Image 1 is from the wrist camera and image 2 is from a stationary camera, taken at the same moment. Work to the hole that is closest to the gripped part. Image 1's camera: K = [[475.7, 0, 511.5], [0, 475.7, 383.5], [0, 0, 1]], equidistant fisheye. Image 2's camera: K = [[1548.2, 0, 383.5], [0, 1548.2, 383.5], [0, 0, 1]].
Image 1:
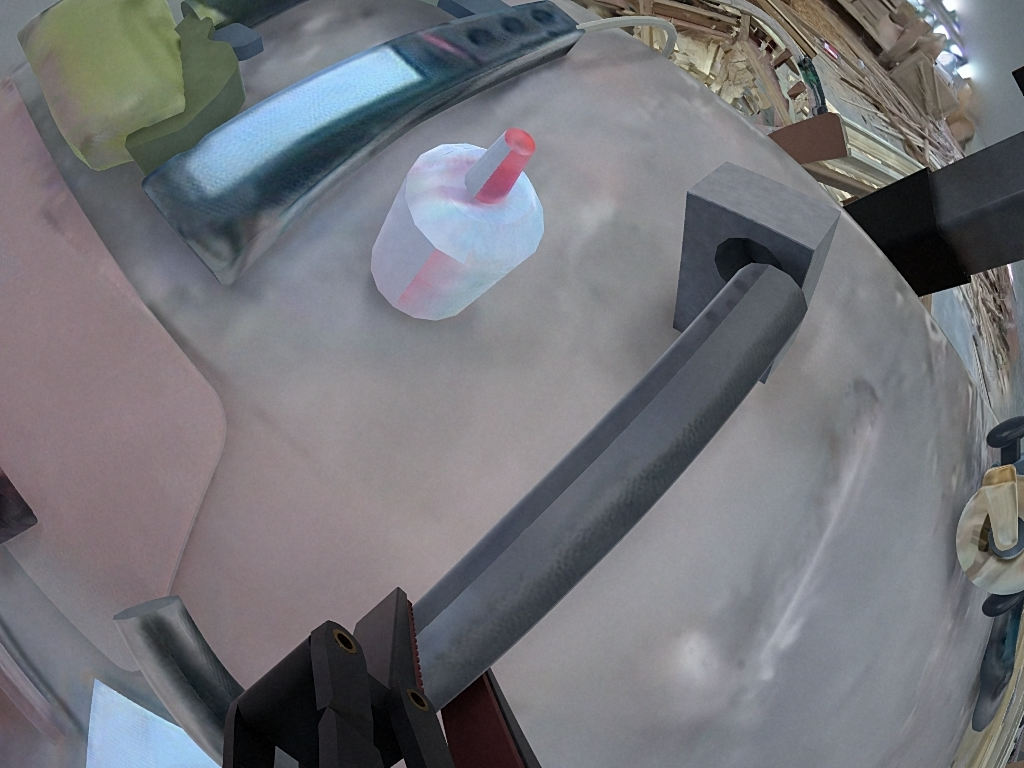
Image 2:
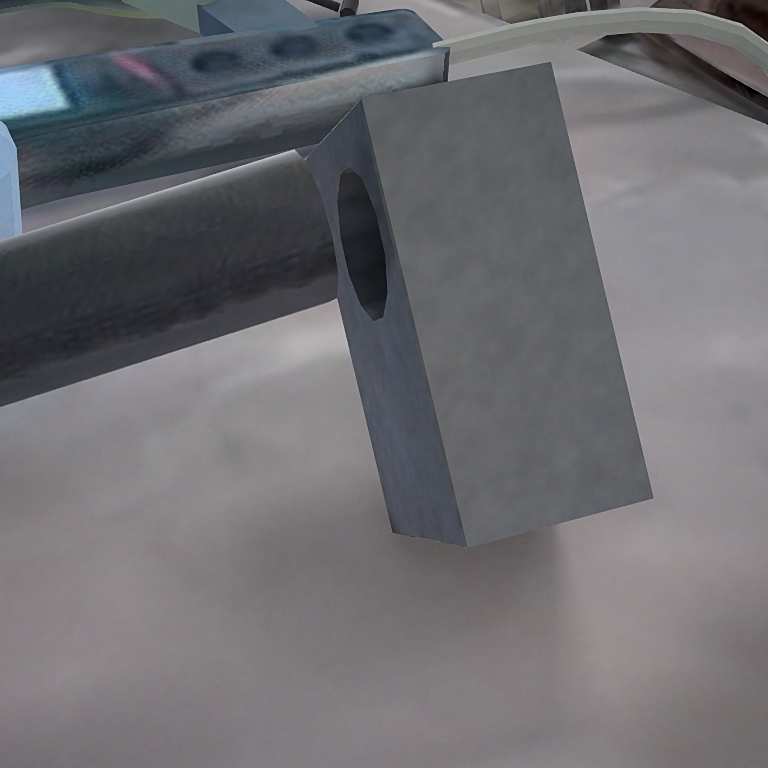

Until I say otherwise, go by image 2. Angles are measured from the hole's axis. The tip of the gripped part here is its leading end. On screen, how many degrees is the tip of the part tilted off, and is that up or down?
5.4°, up
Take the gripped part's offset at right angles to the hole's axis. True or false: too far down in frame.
False
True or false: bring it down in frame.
True
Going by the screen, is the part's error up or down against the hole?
The error is up on the screen.
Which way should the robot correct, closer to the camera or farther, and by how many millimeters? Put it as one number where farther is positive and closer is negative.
+17.7 mm
